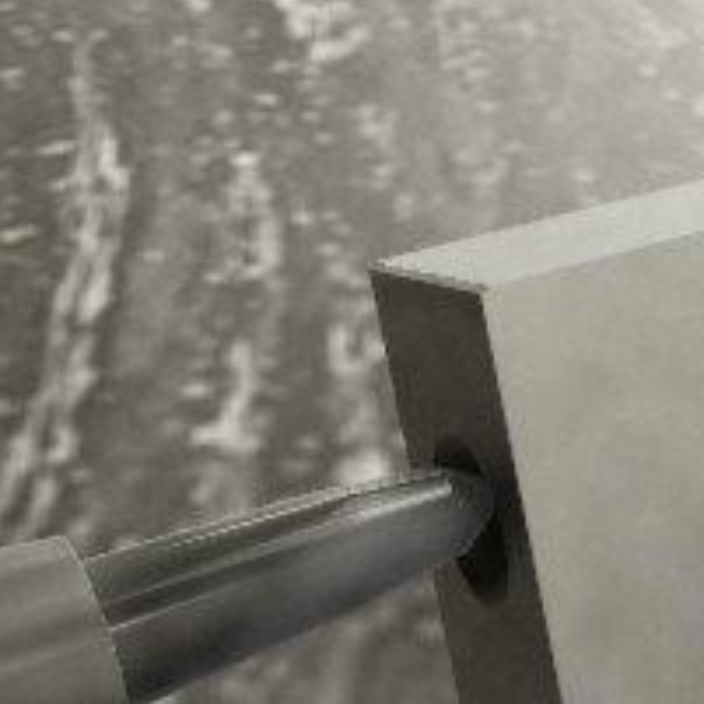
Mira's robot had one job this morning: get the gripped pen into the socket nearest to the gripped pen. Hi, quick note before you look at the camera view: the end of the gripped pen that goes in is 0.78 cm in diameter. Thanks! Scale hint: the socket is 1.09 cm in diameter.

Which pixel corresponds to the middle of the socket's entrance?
(469, 520)
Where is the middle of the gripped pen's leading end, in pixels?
(487, 495)
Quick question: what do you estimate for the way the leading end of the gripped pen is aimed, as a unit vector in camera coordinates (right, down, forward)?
[0.86, -0.26, 0.43]
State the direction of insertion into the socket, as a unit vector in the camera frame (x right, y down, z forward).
[0.90, -0.23, 0.38]
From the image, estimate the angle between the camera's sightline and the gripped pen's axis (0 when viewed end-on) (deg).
68 deg
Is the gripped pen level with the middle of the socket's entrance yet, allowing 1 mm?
yes
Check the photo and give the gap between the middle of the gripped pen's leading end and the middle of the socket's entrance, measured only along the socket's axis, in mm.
0.1 mm
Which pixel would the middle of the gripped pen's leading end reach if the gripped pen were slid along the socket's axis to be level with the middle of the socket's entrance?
(487, 495)
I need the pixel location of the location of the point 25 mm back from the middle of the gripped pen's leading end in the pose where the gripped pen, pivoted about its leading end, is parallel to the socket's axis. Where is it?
(45, 633)
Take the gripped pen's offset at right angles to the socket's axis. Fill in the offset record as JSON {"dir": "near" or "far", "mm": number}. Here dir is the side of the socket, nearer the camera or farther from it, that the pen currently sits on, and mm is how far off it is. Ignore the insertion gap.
{"dir": "near", "mm": 4.7}
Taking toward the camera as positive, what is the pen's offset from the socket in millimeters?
4.7 mm
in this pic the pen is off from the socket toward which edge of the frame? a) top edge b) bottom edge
a
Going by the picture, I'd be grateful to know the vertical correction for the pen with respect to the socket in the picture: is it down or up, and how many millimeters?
Down, 1.1 mm
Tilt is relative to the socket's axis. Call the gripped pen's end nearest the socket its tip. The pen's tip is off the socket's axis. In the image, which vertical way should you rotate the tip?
Down
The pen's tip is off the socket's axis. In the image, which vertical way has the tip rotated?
Up
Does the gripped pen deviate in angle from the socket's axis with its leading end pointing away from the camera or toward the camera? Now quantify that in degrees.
away, 3 deg
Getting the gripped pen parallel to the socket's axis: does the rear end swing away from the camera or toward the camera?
away
